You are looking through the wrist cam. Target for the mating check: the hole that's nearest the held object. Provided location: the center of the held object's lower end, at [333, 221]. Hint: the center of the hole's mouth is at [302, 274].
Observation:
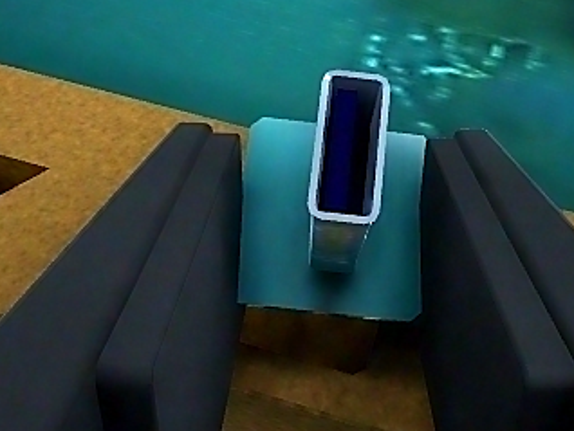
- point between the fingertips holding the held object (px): [330, 223]
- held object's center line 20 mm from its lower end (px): [344, 156]
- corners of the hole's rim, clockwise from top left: [251, 188], [405, 229], [364, 378], [185, 325]
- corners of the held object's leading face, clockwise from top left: [253, 124], [430, 145], [418, 325], [227, 305]
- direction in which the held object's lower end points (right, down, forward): [-0.06, 0.26, 0.96]
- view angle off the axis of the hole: 32°
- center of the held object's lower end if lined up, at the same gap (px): [305, 218]
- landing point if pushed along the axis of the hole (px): [326, 277]
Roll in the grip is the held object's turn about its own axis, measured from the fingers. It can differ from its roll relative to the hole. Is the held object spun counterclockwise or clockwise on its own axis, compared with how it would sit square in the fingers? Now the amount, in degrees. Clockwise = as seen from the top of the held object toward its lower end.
clockwise, 5°
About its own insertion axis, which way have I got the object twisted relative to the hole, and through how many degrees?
Counterclockwise, through 11 degrees.
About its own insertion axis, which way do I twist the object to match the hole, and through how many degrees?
Clockwise, through 11 degrees.
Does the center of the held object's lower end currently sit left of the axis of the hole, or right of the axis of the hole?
right
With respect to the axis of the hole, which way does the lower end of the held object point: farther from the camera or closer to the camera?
farther
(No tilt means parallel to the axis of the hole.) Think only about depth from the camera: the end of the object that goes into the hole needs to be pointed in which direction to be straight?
Toward the camera
